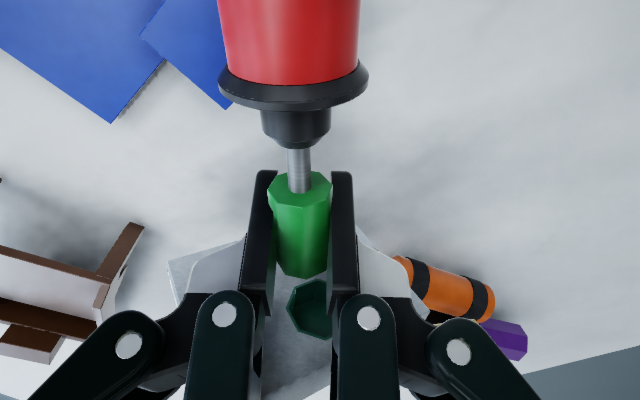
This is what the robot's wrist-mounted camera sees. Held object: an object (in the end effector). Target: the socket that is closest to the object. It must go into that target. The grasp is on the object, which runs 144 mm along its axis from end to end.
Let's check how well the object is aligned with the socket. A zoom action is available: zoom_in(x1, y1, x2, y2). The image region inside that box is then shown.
zoom_in(120, 40, 480, 400)
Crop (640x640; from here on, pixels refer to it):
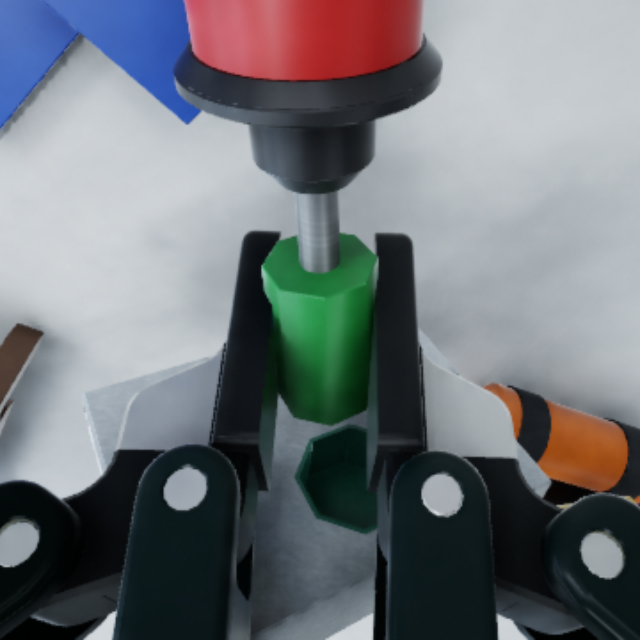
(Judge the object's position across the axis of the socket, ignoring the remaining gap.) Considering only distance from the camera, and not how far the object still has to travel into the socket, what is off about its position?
It is too far from the camera
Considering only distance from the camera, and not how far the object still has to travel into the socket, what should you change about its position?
Move it closer to the camera
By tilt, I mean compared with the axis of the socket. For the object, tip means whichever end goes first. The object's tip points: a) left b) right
b
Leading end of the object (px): [326, 387]
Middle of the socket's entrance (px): [356, 474]
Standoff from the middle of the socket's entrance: 17 mm
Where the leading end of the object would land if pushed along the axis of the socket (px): [318, 446]
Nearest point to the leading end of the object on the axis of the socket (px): [370, 416]
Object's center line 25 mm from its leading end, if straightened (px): [343, 278]
